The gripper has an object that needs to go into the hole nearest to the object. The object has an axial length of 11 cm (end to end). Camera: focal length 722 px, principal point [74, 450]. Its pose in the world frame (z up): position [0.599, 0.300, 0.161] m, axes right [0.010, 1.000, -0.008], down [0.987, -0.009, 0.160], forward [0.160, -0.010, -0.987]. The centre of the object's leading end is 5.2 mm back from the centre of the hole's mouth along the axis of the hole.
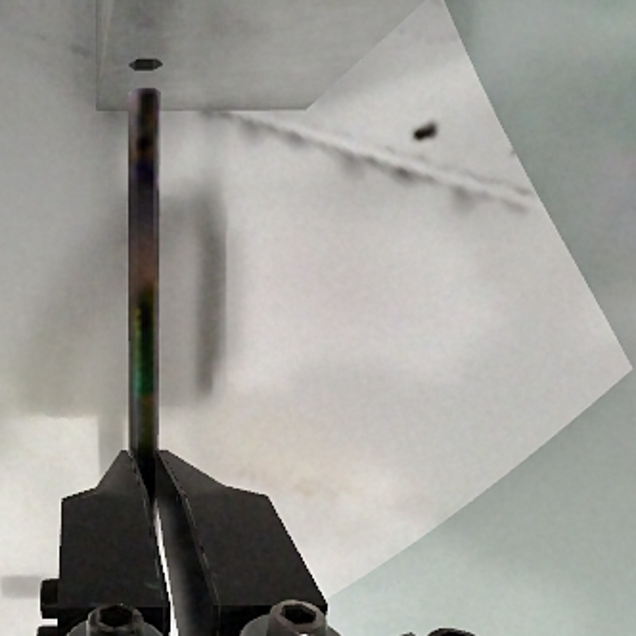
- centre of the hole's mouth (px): [145, 64]
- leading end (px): [144, 91]
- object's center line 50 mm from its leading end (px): [143, 392]
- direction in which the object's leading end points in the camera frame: [-0.02, -0.98, -0.19]
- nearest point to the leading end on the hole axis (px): [145, 97]
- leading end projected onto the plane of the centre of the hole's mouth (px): [144, 58]
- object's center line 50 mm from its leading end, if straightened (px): [142, 392]

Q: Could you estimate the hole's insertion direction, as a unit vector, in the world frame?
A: [-1.00, 0.00, 0.00]

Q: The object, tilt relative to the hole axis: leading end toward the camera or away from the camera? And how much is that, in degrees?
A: toward, 1.6 degrees

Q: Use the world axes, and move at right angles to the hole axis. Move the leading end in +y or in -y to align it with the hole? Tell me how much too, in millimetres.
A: +y, 0.5 mm

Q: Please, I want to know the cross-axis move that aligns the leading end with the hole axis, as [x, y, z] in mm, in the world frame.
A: [0.0, 0.5, -3.0]

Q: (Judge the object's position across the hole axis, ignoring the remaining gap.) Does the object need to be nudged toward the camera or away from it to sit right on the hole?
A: Away from it

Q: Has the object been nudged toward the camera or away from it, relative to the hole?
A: Toward it

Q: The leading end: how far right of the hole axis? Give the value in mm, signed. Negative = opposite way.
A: -0.3

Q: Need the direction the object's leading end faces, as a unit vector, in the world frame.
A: [-1.00, -0.01, 0.03]
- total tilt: 1.6 degrees
